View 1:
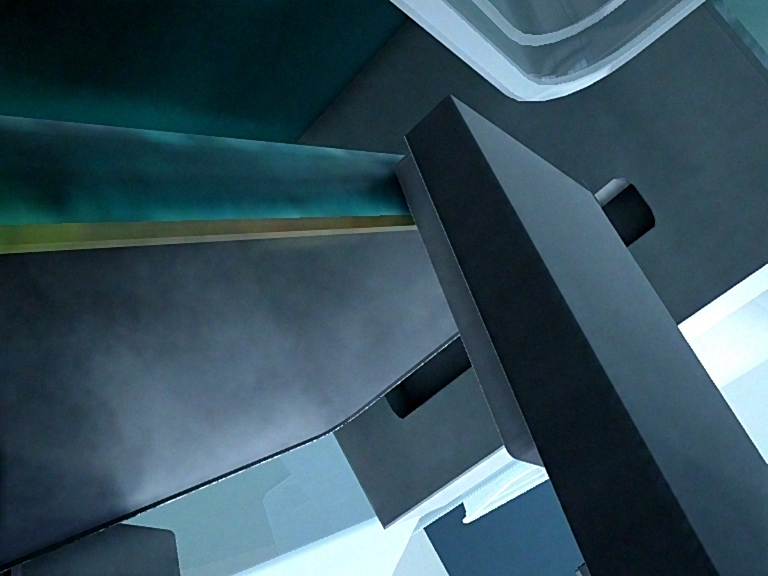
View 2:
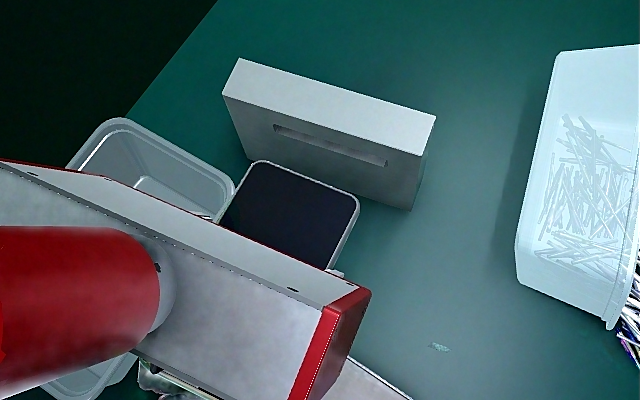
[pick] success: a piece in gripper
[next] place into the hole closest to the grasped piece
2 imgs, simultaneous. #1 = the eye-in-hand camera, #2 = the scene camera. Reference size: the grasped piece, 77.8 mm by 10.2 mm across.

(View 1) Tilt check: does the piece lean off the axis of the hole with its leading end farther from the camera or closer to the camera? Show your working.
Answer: Leading end at (450, 313)
50 mm back along its center line: (312, 348)
If it were straight, that would be at (279, 328)
The difference has a component of 29.1 px closer to the camera
At about 4.84 px/mm, that's 29.1 / 4.84 = 6.0 mm
Its tail end leans asin(6.0 / 50) = 7° that way, so its leading end points farther from the camera
So: Farther

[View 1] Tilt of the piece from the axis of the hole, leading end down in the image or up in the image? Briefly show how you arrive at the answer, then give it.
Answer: Leading end at (450, 313)
50 mm back along its center line: (312, 348)
If it were straight, that would be at (279, 328)
The difference has a component of 22.4 px down in the image
At about 6.51 px/mm, that's 22.4 / 6.51 = 3.4 mm
Its tail end leans asin(3.4 / 50) = 4° that way, so its leading end points up in the image
So: Up

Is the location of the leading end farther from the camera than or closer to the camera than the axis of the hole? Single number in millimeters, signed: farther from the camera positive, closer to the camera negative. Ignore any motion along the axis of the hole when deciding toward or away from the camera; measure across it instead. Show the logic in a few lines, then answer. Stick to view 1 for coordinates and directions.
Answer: View 1: leading end at (450, 313), hole at (501, 307)
View 2: leading end at (309, 179), hole at (329, 145)
Let g be the gap along the axis, d the offset away from view 1's camera, and s the offset downward in view 1
s ≈ 0.2 mm
In view 1 it looks 10.2 mm out along the axis: 0.48 g + 0.87 d = 10.2
In view 2 it looks 25.1 mm out along the axis: 0.92 g + 0.12 d - 0.38 s = 25.1
Solving: g = 27.8 mm, d = -3.6 mm
So: -3.6
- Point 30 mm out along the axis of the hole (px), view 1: (428, 313)
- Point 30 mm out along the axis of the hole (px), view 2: (313, 185)
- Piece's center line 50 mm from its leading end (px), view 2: (274, 244)
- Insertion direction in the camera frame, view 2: [0.36, -0.88, 0.32]
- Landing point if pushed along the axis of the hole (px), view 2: (324, 142)
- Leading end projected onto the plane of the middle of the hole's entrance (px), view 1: (516, 307)
